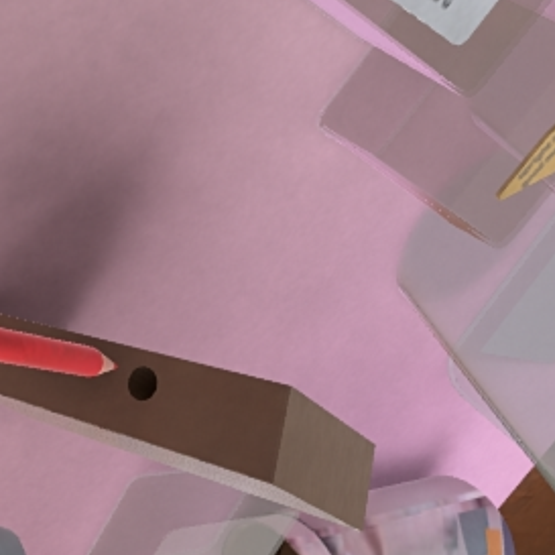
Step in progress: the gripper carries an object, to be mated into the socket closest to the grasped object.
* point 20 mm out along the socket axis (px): [105, 362]
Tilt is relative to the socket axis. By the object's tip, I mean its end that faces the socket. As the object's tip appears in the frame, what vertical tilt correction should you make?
Tip tilted down
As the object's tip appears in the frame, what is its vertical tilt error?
Tip tilted up
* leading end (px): [116, 366]
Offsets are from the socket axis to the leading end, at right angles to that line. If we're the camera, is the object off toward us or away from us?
away from us
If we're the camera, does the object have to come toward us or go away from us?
toward us
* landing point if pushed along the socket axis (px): [128, 373]
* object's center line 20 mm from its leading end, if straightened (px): [77, 344]
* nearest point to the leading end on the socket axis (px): [130, 376]
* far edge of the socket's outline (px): [129, 376]
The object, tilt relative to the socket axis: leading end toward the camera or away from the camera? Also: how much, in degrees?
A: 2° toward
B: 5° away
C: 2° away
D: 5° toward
B
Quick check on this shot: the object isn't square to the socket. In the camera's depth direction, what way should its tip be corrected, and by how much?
Toward the camera, 5°
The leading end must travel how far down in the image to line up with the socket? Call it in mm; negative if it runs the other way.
0
